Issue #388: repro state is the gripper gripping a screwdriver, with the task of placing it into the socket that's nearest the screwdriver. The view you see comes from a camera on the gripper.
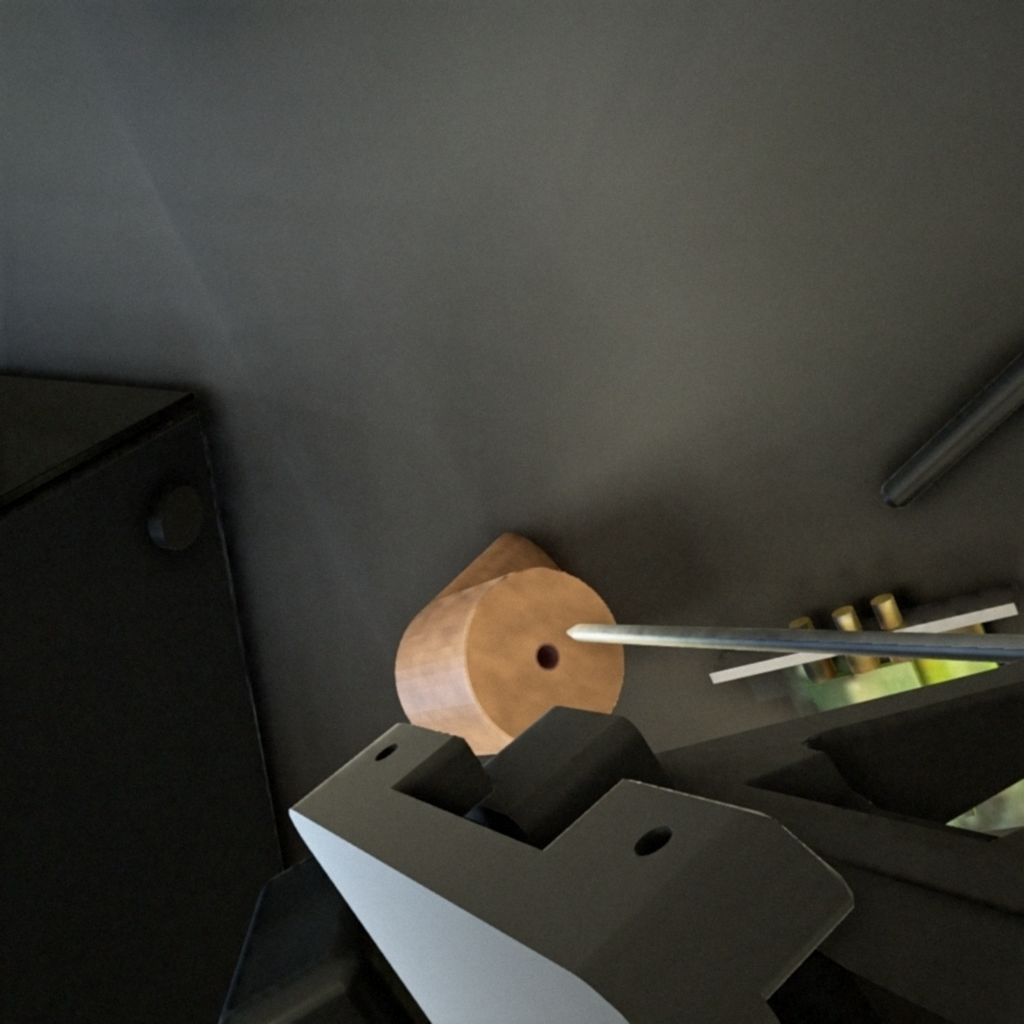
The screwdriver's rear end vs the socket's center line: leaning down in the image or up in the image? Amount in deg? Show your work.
Leading end at (568, 632)
50 mm back along its center line: (686, 637)
If it were straight, that would be at (689, 602)
The difference has a component of 33.2 px down in the image
At about 5.04 px/mm, that's 33.2 / 5.04 = 6.6 mm
Its rear end leans asin(6.6 / 50) = 8° that way, so its leading end points up in the image
Final answer: down, 8°
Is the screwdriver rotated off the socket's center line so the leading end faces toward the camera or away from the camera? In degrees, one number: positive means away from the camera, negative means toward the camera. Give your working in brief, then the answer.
Leading end at (568, 632)
50 mm back along its center line: (686, 637)
If it were straight, that would be at (689, 602)
The difference has a component of 10.2 px toward the camera
At about 4.1 px/mm, that's 10.2 / 4.1 = 2.5 mm
Its rear end leans asin(2.5 / 50) = 3° that way, so its leading end points away from the camera
Final answer: 3
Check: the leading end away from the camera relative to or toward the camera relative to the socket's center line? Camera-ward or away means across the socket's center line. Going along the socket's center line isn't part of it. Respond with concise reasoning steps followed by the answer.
Leading end at (568, 632), socket at (547, 657)
Gap along the axis ≈ 5.6 mm
Pushed straight in, it lands at (556, 635)
Its miss has a component of 14.0 px away from the camera
Scale that way ≈ 3.65 px/mm
Offset = 14.0 / 3.65 = 3.8 mm
Final answer: away
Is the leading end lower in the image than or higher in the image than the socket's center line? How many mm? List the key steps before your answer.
Leading end at (568, 632), socket at (547, 657)
Gap along the axis ≈ 5.6 mm
Pushed straight in, it lands at (556, 635)
Its miss has a component of 19.4 px up in the image
Scale that way ≈ 4.21 px/mm
Offset = 19.4 / 4.21 = 4.6 mm
Final answer: higher, 4.6 mm
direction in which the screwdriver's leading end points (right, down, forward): [-0.43, 0.07, 0.90]
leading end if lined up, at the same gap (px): (558, 654)
